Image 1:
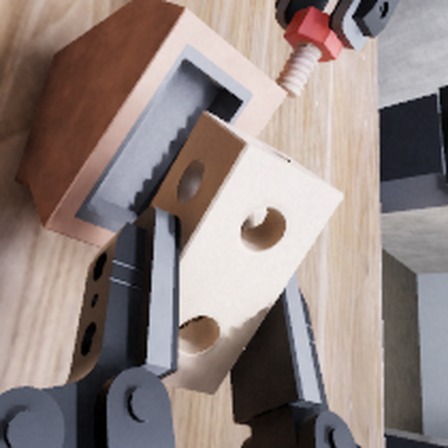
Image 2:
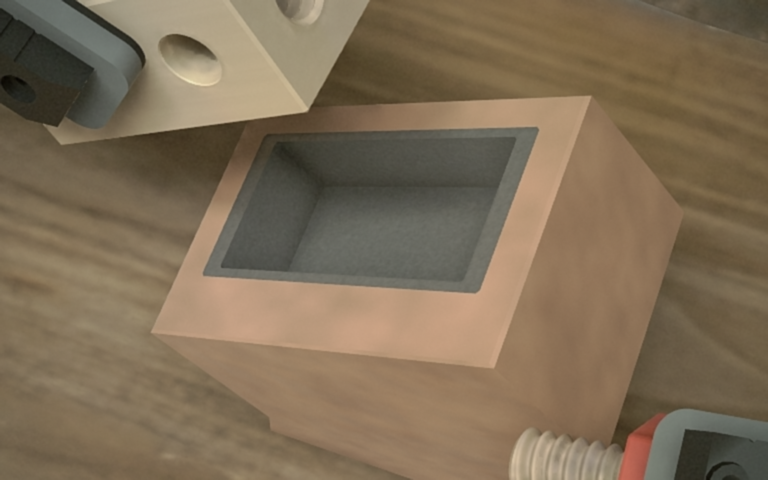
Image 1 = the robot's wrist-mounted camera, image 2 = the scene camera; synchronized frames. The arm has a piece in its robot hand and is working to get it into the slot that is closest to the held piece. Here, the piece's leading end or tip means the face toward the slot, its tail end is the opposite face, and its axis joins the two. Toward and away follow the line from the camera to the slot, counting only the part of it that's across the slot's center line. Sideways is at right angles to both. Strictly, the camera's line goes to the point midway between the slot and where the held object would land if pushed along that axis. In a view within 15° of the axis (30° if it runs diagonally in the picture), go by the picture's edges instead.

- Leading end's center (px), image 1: [192, 225]
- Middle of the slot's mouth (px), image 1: [166, 153]
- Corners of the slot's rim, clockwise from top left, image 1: [184, 56], [244, 101], [151, 235], [85, 208]
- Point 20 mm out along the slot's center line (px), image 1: [190, 177]
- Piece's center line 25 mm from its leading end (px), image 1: [222, 273]
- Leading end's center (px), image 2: [212, 73]
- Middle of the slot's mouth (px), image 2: [361, 205]
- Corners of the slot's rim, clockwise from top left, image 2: [275, 141], [517, 136], [462, 282], [219, 267]
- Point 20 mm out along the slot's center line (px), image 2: [300, 149]
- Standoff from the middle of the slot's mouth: 39.1 mm
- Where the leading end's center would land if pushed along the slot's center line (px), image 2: [335, 187]
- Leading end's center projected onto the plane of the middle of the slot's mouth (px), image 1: [145, 168]
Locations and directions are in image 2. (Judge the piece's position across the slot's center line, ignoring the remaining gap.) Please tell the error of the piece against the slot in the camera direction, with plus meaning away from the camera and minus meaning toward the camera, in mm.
+9.6 mm
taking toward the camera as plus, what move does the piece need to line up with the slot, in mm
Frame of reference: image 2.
+9.6 mm
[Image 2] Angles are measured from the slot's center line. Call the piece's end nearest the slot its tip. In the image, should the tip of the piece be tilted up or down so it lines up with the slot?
up
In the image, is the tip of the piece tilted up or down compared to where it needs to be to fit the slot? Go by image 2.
down
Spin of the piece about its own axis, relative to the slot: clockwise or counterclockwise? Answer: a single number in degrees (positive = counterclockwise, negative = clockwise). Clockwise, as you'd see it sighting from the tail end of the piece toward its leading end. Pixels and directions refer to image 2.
5
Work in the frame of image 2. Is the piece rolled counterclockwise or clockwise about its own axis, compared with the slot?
Counterclockwise
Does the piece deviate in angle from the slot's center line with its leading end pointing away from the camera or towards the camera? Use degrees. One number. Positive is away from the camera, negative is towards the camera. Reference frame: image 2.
-6
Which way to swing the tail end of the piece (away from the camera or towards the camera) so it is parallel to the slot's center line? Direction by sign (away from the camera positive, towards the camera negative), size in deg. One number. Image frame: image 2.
-6
